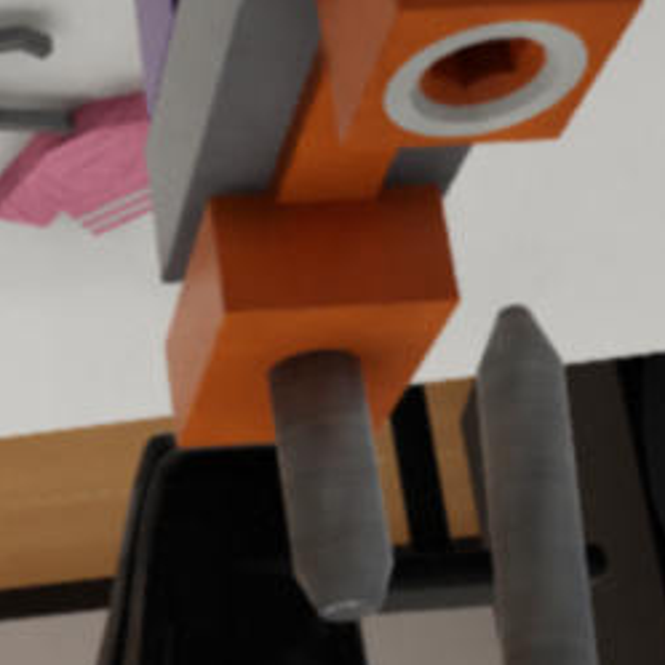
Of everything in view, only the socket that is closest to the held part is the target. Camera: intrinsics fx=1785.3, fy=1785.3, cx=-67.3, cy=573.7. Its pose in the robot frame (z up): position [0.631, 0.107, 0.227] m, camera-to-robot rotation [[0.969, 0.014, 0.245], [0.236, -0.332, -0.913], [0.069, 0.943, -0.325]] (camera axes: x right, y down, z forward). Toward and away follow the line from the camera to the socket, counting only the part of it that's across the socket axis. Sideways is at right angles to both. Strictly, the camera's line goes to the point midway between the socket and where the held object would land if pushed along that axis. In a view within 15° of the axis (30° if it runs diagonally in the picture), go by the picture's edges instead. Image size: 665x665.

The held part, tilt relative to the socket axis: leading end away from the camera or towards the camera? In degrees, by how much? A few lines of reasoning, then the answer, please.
If it were straight, the held part would be seen about 65° from end-on
It's seen about 60° from end-on
Its rear end leans 65 - 60 = 5° towards the camera, so its leading end points away from the camera
Final answer: 5° away
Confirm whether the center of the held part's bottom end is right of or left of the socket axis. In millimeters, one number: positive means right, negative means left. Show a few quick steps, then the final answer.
Leading end at (513,309), socket at (484,81)
Gap along the axis ≈ 19.0 mm
Pushed straight in, it lands at (470,87)
Its miss has a component of 15.0 px left
Scale that way ≈ 13.92 px/mm
Offset = 15.0 / 13.92 = 1.1 mm
Final answer: -1.1
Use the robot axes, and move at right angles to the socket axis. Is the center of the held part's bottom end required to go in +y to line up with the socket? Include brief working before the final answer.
Move right ≈ 1.1 mm, along [0.81, 0.58, 0.00]
Move away from the camera ≈ -0.3 mm, along [0.58, -0.81, 0.00]
y: 1.1 × 0.58 + -0.3 × -0.81 = 0.9 mm
Final answer: yes
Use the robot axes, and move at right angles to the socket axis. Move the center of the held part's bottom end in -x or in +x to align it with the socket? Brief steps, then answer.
Move right ≈ 1.1 mm, along [0.81, 0.58, 0.00]
Move away from the camera ≈ -0.3 mm, along [0.58, -0.81, 0.00]
x: 1.1 × 0.81 + -0.3 × 0.58 = 0.7 mm
Final answer: +x
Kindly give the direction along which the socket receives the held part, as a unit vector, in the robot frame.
[0.00, 0.00, -1.00]
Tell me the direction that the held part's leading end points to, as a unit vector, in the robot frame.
[0.11, -0.03, -0.99]
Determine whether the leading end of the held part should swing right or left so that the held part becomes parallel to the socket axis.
left
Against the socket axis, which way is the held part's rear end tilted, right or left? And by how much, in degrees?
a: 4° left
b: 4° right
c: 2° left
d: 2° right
a
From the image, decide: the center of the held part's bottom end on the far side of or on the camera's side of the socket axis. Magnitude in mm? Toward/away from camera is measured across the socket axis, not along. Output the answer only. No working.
0.3 mm to the far side
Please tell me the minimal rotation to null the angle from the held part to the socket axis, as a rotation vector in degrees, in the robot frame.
[2, 6, 0]
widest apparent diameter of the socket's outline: 141 px
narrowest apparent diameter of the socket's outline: 70 px
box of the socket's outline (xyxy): [415, 42, 553, 118]
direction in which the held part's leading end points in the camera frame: [0.03, -0.93, 0.38]
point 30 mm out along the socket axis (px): (555,444)
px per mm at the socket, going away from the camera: 7.0
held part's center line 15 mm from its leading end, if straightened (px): (550,500)
